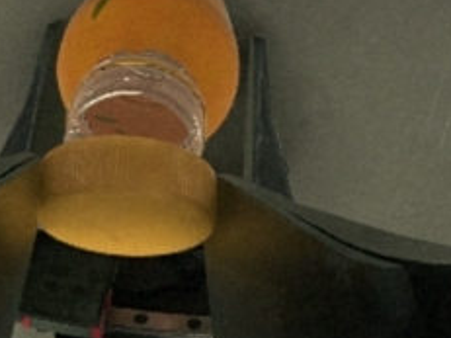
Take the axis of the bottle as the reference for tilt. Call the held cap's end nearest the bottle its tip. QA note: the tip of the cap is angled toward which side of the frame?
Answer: Left

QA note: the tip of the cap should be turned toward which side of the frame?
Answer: Right

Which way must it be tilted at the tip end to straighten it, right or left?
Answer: right

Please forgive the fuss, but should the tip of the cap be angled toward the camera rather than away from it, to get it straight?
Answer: No
